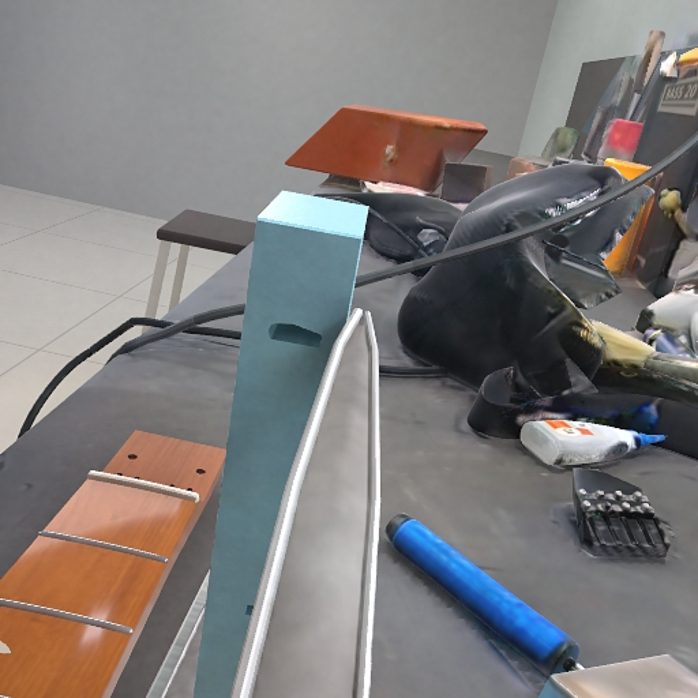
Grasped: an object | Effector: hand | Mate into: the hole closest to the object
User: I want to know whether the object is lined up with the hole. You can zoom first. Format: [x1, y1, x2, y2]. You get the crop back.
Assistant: [190, 160, 530, 500]
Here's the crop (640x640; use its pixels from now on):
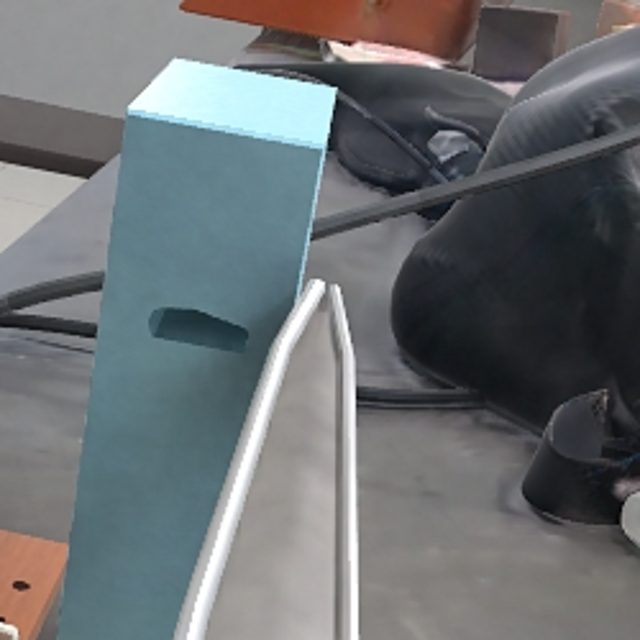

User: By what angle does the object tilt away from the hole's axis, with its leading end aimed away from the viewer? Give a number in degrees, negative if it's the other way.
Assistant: -9

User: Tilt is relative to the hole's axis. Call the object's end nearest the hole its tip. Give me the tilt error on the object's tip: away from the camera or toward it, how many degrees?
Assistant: Toward the camera, 9°

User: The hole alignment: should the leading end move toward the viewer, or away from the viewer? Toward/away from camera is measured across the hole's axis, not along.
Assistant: away

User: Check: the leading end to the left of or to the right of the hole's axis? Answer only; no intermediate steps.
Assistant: right

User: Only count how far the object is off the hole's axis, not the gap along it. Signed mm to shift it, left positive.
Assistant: 8.9 mm

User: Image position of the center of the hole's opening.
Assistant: [199, 327]

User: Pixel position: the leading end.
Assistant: [323, 288]

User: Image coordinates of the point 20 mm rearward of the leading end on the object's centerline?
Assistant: [304, 411]

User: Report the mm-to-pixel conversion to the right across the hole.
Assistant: 12.2

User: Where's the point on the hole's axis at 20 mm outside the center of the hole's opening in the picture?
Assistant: [164, 417]

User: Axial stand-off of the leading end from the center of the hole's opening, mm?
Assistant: 0.9 mm

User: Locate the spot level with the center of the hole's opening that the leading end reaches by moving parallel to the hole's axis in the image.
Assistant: [323, 285]

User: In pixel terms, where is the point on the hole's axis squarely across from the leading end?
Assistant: [197, 331]

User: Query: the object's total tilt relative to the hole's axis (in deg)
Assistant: 9
